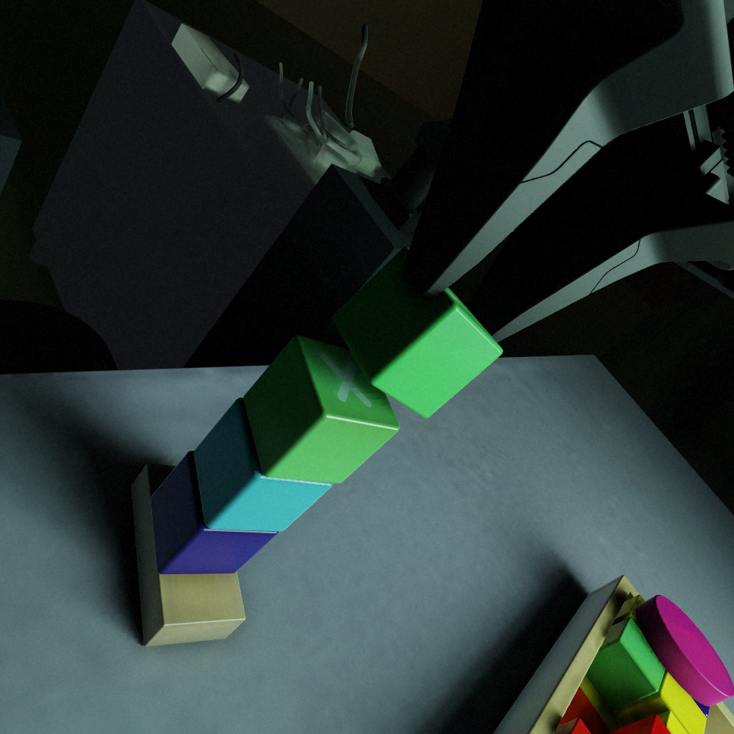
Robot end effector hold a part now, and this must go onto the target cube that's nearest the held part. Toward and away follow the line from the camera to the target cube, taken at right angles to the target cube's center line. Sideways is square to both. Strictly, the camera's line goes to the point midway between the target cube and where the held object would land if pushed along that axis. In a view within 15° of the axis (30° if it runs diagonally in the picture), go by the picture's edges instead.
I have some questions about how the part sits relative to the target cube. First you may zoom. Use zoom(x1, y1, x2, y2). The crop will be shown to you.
zoom(200, 220, 500, 520)
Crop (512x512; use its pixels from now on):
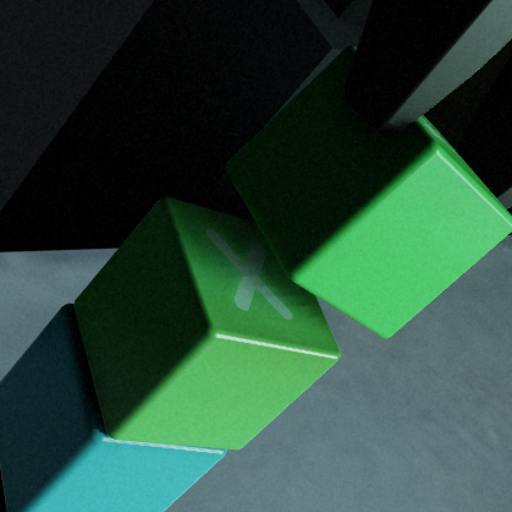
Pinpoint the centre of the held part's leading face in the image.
(304, 254)
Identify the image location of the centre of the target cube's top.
(254, 275)
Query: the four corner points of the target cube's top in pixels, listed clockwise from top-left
(160, 190), (289, 228), (347, 358), (211, 333)
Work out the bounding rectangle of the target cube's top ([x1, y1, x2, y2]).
[160, 190, 347, 358]
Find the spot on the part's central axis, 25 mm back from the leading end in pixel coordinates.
(415, 152)
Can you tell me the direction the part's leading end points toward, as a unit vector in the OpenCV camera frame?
[-0.72, 0.66, 0.23]
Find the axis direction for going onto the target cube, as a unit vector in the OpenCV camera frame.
[-0.61, 0.63, 0.47]
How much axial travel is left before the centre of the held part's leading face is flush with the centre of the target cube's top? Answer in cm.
0.60 cm
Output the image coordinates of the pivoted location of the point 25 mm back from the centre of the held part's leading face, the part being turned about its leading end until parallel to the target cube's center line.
(404, 152)
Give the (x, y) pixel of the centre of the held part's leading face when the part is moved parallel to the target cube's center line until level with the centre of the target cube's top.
(282, 277)
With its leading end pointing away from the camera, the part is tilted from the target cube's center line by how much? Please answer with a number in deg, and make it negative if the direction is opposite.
-15
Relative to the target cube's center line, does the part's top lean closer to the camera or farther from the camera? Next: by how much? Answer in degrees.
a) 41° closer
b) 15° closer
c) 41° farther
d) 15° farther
d
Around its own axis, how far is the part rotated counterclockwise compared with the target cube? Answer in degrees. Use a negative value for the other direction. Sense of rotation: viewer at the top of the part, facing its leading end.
-3
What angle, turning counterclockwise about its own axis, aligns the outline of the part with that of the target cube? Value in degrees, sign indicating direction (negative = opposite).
3
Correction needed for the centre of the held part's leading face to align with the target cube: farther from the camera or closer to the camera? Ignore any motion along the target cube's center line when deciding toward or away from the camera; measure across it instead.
Closer
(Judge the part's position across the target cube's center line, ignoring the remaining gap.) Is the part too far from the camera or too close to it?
Too far from the camera, by 6.0 mm.
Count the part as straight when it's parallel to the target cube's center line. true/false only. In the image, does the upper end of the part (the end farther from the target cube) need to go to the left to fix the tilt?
true
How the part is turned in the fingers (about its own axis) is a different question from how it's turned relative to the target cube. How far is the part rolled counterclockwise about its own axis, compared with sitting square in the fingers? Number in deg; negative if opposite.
-3
